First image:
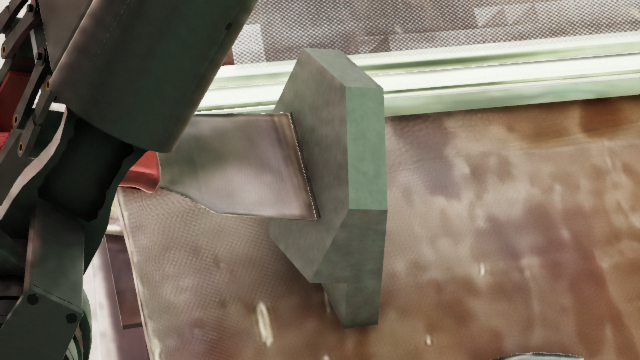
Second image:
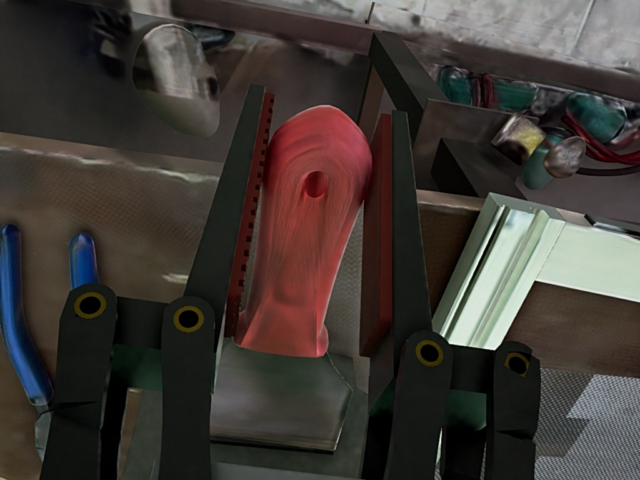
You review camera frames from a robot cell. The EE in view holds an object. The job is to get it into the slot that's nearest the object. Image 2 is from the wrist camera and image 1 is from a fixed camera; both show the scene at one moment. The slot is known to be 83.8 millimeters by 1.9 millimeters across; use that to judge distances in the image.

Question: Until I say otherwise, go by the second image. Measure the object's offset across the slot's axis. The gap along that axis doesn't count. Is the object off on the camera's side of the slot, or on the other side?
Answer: the other side
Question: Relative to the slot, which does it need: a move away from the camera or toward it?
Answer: toward
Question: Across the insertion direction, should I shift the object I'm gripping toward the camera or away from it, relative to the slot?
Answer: I should shift it toward the camera.
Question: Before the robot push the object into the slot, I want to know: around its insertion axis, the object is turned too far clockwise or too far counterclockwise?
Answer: Too far clockwise
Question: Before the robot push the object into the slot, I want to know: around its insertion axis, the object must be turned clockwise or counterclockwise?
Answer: Counterclockwise
